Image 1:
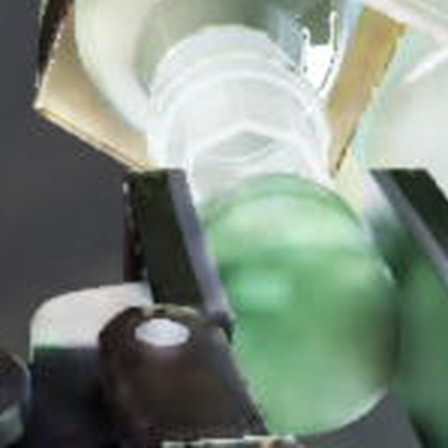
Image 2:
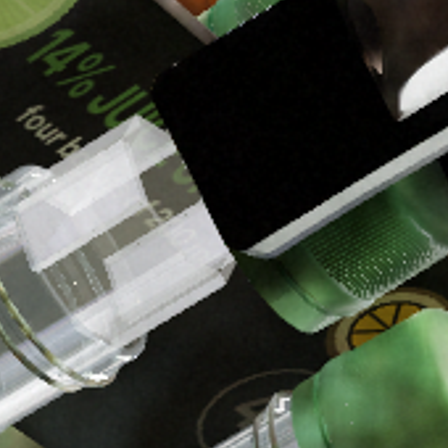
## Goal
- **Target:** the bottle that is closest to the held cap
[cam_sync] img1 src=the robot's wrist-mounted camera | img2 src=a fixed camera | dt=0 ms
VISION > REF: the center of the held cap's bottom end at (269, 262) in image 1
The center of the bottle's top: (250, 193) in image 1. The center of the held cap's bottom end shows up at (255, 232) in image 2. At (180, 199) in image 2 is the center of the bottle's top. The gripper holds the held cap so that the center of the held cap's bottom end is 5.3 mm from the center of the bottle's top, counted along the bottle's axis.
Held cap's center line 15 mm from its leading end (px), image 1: (293, 325)
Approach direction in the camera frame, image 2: [-0.81, 0.49, 0.33]
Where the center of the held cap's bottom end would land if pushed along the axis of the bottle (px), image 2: (215, 256)
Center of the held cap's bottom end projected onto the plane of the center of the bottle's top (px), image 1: (264, 242)
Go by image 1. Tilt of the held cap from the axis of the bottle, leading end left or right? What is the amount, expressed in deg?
Left, 4 degrees
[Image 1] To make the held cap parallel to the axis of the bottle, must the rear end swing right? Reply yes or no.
No
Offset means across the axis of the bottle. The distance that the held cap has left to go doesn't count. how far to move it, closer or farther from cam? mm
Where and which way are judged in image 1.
closer, 7.1 mm
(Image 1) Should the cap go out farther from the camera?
No
